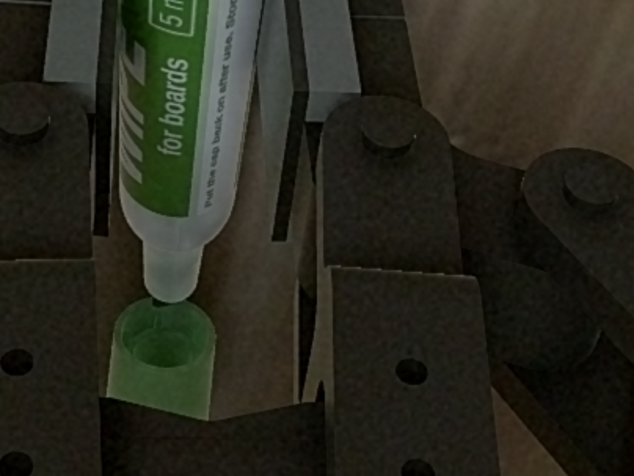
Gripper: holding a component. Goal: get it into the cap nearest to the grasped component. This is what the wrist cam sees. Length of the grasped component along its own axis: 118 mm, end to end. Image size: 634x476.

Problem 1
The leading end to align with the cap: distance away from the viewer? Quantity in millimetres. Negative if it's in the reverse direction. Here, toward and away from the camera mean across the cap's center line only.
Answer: -5.4

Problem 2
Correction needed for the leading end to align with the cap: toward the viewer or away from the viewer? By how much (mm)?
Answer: toward, 5.4 mm

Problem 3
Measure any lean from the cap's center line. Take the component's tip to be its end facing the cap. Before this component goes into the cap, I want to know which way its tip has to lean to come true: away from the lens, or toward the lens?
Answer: Toward the lens

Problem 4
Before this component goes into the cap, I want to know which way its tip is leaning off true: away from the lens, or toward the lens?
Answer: Away from the lens

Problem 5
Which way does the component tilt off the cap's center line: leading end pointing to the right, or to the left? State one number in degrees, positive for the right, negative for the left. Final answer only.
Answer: 1

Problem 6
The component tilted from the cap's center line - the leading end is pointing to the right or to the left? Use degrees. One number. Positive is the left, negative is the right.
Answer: -1
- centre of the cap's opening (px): (165, 333)
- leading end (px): (162, 304)
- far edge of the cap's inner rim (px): (168, 300)
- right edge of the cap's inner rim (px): (208, 337)
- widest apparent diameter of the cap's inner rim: 88 px
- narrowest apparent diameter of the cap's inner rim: 67 px
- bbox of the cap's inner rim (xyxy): [121, 300, 208, 367]
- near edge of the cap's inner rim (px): (161, 367)
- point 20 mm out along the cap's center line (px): (174, 241)
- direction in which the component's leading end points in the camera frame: [-0.08, 0.59, 0.80]
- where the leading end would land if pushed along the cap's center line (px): (162, 306)
